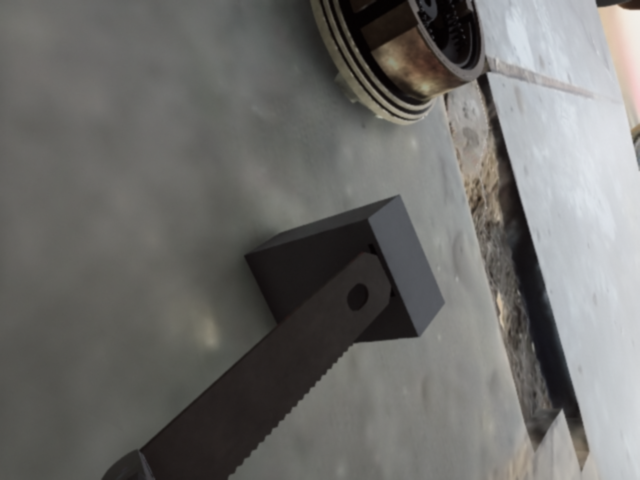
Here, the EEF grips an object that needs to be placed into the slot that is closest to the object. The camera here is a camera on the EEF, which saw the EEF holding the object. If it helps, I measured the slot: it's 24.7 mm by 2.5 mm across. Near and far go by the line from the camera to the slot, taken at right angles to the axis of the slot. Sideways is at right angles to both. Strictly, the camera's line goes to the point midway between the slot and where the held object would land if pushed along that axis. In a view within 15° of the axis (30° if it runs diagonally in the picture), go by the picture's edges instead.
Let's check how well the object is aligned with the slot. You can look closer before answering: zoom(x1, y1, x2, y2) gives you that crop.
zoom(190, 130, 510, 450)
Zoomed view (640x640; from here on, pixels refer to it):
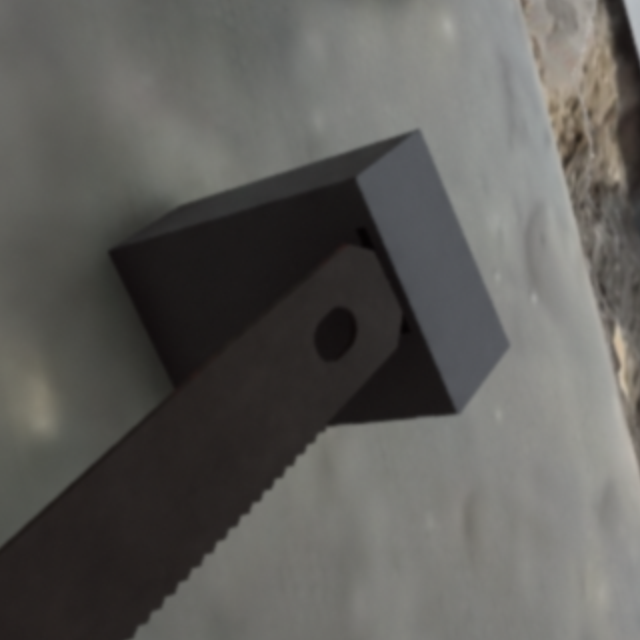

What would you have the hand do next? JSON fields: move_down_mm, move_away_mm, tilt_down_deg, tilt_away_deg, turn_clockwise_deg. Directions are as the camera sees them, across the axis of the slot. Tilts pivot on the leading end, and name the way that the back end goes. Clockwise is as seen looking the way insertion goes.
{"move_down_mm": -0.4, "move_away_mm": 11.3, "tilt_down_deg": -1, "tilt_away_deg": -13, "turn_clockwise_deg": -4}
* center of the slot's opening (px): (383, 281)
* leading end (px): (385, 282)
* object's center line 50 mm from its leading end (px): (212, 453)
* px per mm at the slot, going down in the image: 4.9
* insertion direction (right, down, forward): [0.54, -0.39, 0.74]
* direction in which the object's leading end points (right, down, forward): [0.63, -0.51, 0.58]
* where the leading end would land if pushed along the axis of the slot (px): (416, 252)
